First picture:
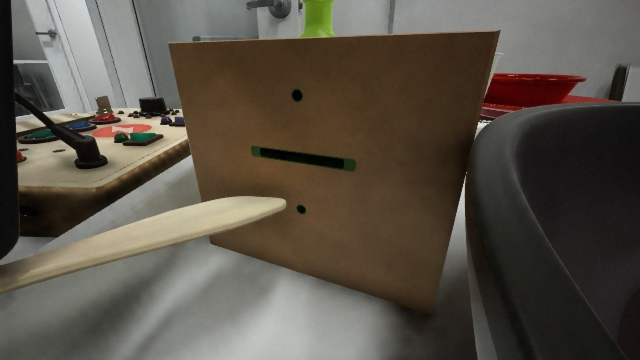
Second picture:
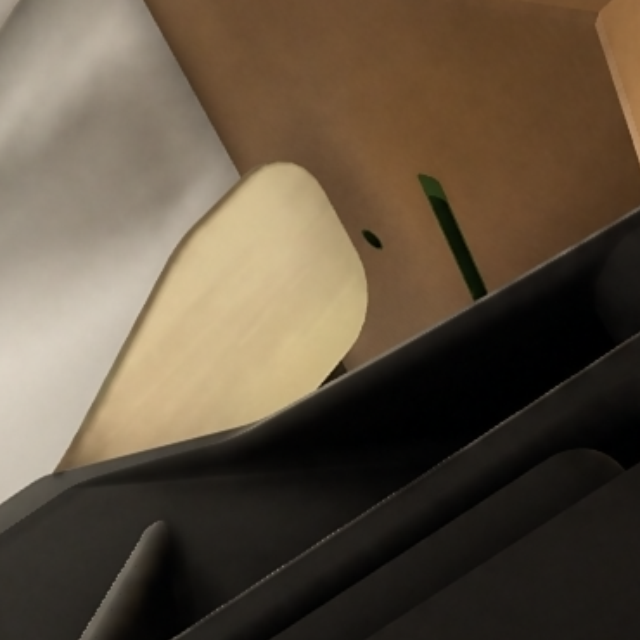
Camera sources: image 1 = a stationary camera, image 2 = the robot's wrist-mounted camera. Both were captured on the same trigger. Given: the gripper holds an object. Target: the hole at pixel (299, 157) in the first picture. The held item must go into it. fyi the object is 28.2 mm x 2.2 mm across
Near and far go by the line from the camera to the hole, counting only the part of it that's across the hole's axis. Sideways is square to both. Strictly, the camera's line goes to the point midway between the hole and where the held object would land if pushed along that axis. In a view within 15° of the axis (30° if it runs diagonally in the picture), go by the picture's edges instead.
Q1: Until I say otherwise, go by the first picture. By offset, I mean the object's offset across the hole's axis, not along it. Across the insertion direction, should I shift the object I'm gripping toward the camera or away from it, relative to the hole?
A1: I should shift it toward the camera.
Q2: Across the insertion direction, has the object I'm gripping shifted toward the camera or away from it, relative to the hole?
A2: It has shifted away from the camera.
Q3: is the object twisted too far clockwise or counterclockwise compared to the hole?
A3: counterclockwise
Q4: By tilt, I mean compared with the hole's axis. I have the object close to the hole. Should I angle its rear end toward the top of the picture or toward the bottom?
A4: Bottom
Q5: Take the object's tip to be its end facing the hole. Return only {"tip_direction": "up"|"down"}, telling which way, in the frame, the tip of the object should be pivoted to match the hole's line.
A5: {"tip_direction": "up"}
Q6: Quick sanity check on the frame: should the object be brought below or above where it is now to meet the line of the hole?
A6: Above
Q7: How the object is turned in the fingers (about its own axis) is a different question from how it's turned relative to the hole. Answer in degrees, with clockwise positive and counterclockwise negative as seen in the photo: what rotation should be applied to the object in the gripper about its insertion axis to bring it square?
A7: -6°
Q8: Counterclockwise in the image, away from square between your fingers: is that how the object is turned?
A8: No
